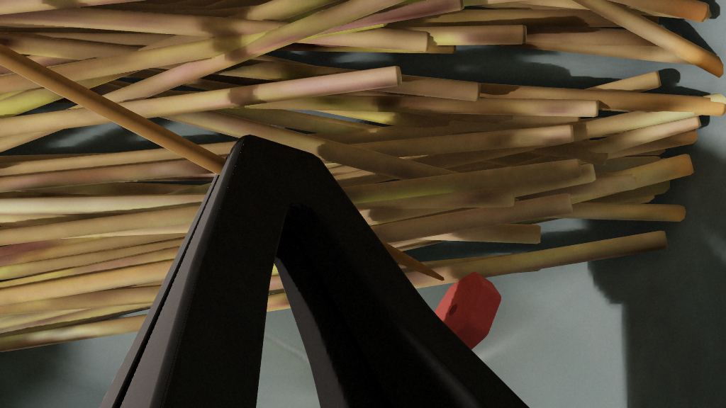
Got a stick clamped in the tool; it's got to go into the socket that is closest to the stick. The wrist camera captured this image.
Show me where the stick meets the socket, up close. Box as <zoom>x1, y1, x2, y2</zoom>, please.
<zoom>390, 230, 490, 330</zoom>
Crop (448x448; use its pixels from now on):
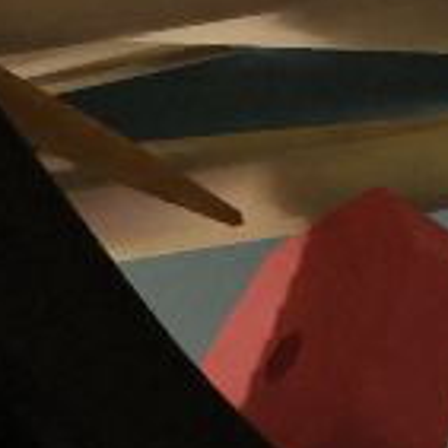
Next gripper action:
Swing the stick's back end 6 degrees up in the image and 6 degrees away from the camera, pivoting on its leading end. Move the stick 3.3 mm down in the image and 3.1 mm toward the camera. Then guide it straight in.
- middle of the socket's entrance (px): [283, 356]
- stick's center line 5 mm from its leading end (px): [136, 168]
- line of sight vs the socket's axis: 68 degrees
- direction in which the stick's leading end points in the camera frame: [0.83, 0.44, 0.34]
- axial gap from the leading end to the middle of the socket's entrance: 3.0 mm
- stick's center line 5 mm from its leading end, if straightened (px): [139, 152]
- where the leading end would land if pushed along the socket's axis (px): [306, 265]
